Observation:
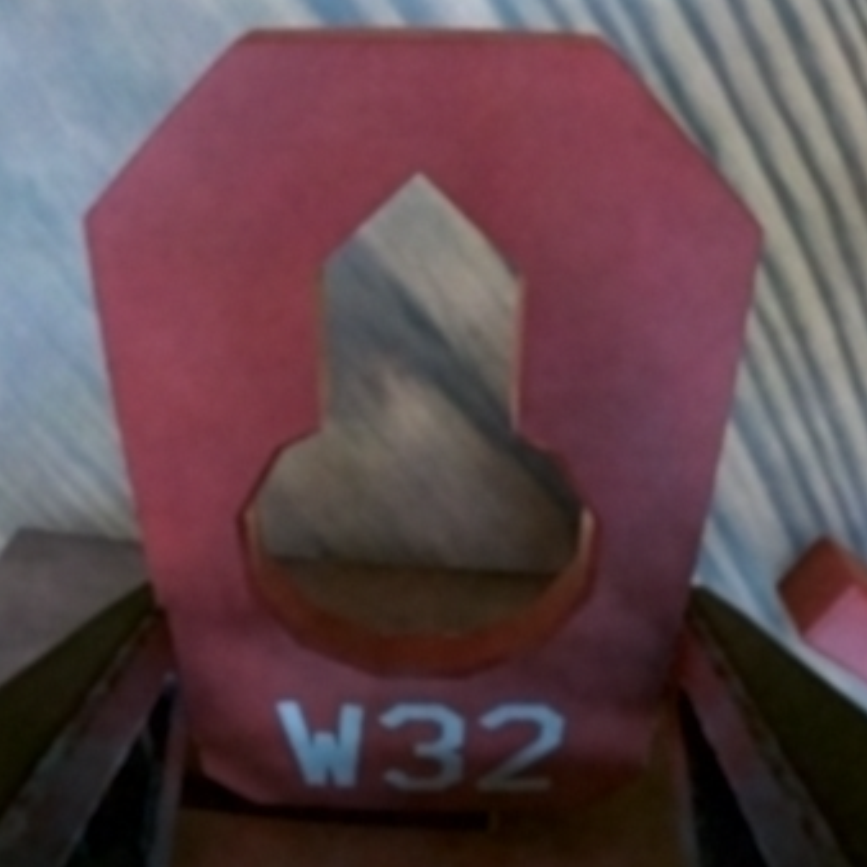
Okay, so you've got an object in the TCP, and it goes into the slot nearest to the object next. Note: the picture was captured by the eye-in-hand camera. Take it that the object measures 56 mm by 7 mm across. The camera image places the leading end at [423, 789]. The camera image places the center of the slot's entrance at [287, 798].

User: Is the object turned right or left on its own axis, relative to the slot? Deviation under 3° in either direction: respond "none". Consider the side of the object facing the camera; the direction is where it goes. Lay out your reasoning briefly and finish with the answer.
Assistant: Across its leading end, its midline runs from [250, 781] to [597, 787]
Matched to the slot, that would run from [249, 783] to [597, 786]
So it's rolled about 1° left
Answer: none

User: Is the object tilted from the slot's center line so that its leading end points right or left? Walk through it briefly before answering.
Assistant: Leading end at [423, 789]
50 mm back along its center line: [419, 498]
If it were straight, that would be at [452, 458]
The difference has a component of 36.7 px left
At about 9.84 px/mm, that's 36.7 / 9.84 = 3.7 mm
Its rear end leans asin(3.7 / 50) = 4° that way, so its leading end points right
Answer: right

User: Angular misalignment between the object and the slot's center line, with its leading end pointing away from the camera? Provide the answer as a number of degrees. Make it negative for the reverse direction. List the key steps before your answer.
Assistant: If it were straight, the object would be seen about 43° from end-on
It's seen about 34° from end-on
Its rear end leans 43 - 34 = 9° closer to the camera, so its leading end points farther from the camera
Answer: 9
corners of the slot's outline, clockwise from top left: [96, 754], [494, 790], [497, 831], [81, 792]
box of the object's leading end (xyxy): [246, 761, 600, 808]
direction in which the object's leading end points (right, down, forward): [-0.03, 0.87, 0.49]
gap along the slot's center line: 3.6 mm
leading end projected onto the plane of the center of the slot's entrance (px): [421, 807]
